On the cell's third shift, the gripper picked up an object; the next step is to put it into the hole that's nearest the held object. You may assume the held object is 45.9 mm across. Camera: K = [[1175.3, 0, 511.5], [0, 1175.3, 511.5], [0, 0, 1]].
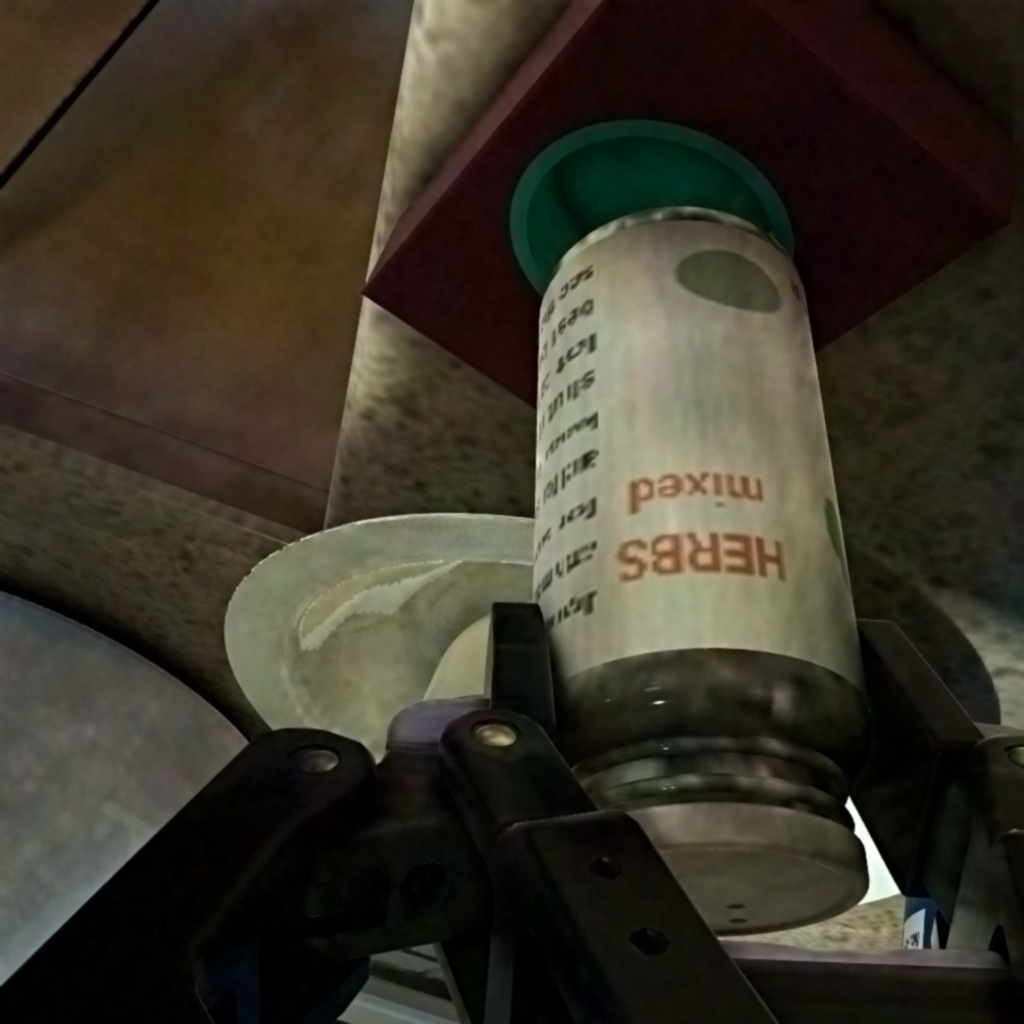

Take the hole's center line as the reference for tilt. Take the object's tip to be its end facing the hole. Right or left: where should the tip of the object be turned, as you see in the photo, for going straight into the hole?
right

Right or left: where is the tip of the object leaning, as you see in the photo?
left

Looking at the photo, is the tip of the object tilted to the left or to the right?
To the left.

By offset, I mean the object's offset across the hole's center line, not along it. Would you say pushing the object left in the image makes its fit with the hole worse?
No

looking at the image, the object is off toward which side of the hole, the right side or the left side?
the right side

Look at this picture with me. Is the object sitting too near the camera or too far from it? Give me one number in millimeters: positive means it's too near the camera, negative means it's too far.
+1.6 mm

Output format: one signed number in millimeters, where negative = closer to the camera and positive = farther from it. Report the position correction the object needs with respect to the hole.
1.6

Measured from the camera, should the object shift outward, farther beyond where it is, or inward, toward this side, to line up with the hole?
Outward
